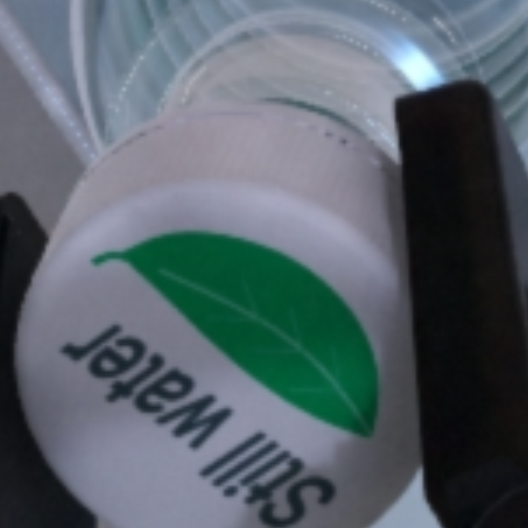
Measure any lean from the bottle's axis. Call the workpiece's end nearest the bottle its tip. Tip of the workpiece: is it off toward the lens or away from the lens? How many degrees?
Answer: Toward the lens, 5°
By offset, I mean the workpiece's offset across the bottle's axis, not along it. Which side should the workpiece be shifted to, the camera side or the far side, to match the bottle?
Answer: The camera side, 3.9 mm.
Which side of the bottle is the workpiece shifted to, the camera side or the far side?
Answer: The far side, 3.9 mm.
